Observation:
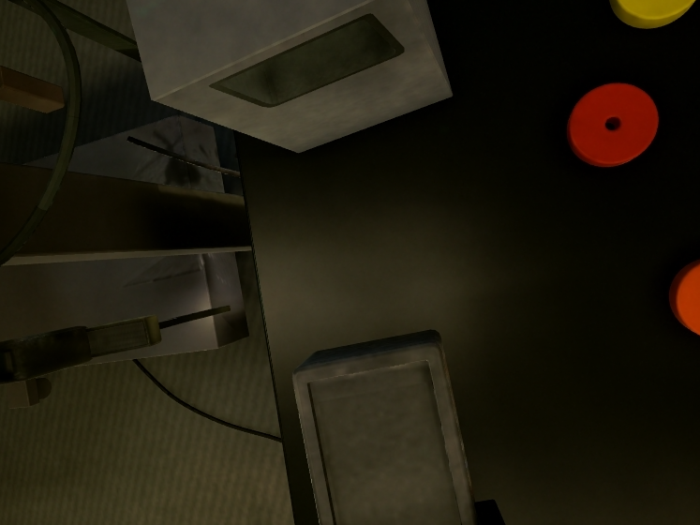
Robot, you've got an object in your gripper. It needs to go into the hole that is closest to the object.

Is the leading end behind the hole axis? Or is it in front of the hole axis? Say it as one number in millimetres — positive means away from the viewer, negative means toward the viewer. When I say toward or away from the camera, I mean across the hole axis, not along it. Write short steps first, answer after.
Leading end at (369,346), hole at (311,68)
Gap along the axis ≈ 96.2 mm
Pushed straight in, it lands at (297,77)
Its miss has a component of 4.6 px away from the viewer
Scale that way ≈ 1.22 px/mm
Offset = 4.6 / 1.22 = 3.8 mm
Final answer: 3.8

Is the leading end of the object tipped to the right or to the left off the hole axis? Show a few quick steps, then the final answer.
Leading end at (369,346)
50 mm back along its center line: (398,491)
If it were straight, that would be at (407,491)
The difference has a component of 8.7 px to the left
At about 2.97 px/mm, that's 8.7 / 2.97 = 2.9 mm
Its back end leans asin(2.9 / 50) = 3° that way, so its leading end points to the right
Final answer: right

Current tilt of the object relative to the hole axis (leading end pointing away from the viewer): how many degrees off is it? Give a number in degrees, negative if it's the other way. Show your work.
If it were straight, the object would be seen about 98° from end-on
It's seen about 100° from end-on
Its back end leans 100 - 98 = 2° away from the viewer, so its leading end points toward the viewer
Final answer: -2

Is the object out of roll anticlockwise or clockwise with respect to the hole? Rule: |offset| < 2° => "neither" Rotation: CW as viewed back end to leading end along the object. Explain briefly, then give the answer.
Across its leading end, its midline runs from (299,359) to (439,333)
Matched to the hole, that would run from (304,355) to (439,336)
So it's rolled about 14° clockwise
Final answer: clockwise

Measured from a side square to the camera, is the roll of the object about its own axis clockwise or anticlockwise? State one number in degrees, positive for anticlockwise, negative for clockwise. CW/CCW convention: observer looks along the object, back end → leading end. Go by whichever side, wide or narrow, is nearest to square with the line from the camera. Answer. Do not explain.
5

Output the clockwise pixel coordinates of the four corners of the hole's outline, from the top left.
(218,83), (370,15), (397,54), (267,107)

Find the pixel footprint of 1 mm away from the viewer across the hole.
1.3

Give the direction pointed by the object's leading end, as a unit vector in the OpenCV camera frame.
[-0.20, -0.98, 0.01]
